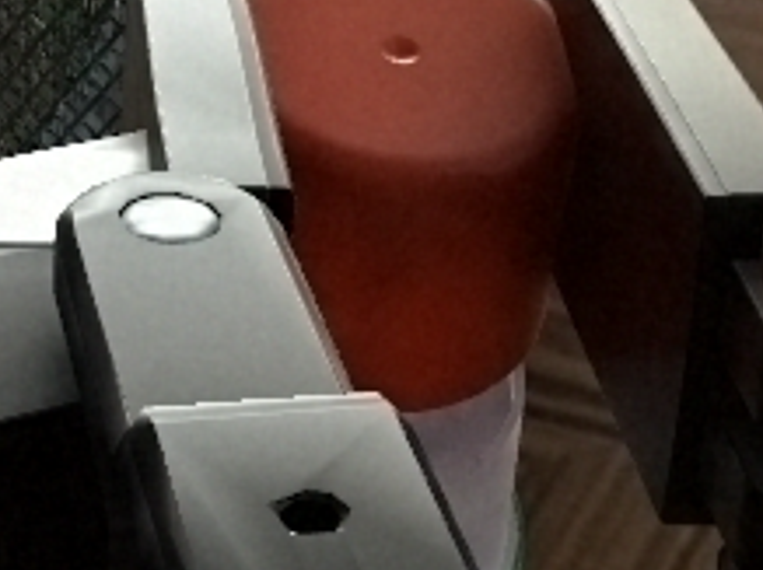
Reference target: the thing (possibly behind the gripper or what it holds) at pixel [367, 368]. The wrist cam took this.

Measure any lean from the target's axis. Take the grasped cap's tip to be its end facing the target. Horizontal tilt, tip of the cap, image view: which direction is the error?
Left
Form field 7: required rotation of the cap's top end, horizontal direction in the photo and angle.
Left, 4°
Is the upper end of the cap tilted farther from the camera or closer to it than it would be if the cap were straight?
farther
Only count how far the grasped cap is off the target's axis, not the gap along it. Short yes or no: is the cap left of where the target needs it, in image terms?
Yes
